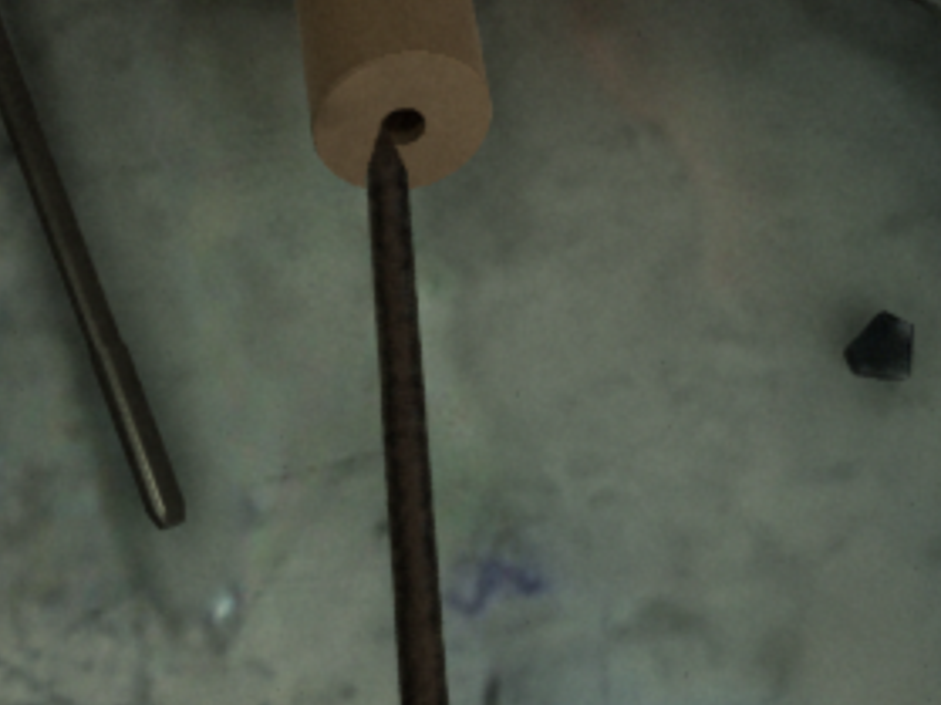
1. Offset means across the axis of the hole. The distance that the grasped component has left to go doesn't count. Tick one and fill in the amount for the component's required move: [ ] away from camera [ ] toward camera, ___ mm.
Away from camera, 5 mm
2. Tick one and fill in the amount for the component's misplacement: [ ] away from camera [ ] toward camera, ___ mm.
Toward camera, 5 mm
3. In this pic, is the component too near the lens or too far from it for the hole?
Too near
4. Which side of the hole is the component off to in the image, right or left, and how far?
Left, 2 mm
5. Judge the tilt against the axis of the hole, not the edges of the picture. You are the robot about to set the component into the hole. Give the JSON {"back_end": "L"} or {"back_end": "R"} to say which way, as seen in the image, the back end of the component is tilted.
{"back_end": "L"}
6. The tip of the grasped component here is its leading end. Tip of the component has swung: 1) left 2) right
2
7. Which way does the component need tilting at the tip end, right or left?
Left
